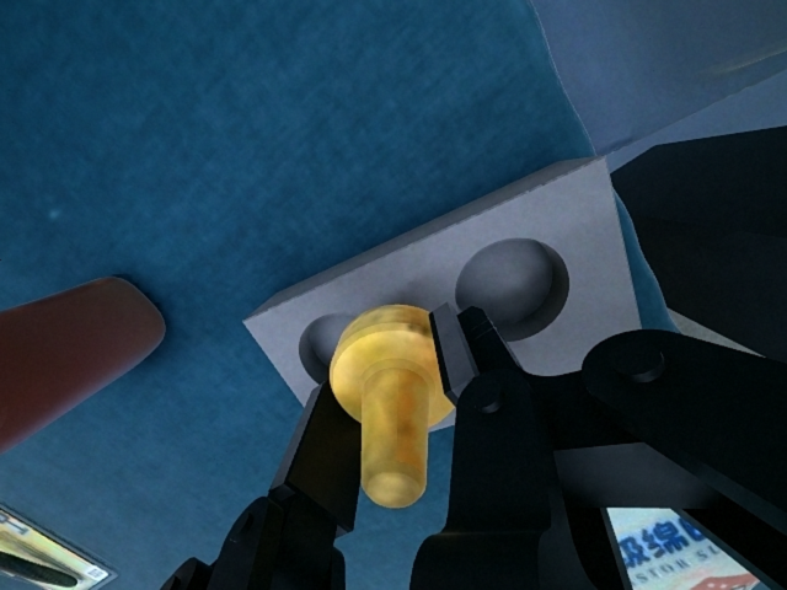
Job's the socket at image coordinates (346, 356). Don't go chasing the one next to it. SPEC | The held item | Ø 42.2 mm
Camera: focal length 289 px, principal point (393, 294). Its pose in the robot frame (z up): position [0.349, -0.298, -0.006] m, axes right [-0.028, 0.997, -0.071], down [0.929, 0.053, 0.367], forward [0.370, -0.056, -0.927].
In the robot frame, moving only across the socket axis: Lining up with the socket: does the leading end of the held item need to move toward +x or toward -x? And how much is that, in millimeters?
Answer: +x, 16.4 mm

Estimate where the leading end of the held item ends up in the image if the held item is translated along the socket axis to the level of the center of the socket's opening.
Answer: (400, 327)

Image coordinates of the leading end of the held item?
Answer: (397, 357)

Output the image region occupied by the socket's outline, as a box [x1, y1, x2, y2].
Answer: [298, 312, 393, 395]

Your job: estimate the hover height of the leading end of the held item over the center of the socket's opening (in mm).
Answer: 22.7 mm

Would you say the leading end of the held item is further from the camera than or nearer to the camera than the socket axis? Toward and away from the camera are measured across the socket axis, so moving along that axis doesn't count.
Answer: Nearer

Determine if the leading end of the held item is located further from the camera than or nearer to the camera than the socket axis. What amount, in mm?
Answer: Nearer, 21.3 mm

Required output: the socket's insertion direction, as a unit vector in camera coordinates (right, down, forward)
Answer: [0.07, -0.37, 0.93]

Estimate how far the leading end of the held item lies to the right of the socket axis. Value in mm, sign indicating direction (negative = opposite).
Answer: 19.7

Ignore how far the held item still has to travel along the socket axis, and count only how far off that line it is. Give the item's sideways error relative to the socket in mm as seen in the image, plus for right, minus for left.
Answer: +19.7 mm

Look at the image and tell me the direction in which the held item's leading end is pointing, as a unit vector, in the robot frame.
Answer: [0.00, -0.02, -1.00]

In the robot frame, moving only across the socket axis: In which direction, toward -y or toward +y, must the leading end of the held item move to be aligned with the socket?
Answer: -y

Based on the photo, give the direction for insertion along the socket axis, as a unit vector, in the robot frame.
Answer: [0.00, 0.00, -1.00]

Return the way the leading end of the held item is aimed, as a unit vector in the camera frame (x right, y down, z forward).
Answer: [0.05, -0.37, 0.93]

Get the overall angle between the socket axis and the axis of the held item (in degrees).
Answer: 1°
